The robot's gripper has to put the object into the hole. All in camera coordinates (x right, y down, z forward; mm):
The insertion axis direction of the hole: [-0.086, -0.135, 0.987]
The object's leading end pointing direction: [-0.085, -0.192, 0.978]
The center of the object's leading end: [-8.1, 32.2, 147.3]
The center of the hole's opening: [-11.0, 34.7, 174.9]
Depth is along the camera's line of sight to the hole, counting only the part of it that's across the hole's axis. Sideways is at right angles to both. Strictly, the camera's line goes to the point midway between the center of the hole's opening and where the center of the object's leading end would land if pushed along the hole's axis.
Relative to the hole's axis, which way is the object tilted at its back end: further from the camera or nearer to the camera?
Further
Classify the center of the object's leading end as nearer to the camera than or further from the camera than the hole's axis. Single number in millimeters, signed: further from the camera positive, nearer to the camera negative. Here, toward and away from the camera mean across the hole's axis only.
-6
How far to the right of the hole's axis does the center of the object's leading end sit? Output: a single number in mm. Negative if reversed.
1
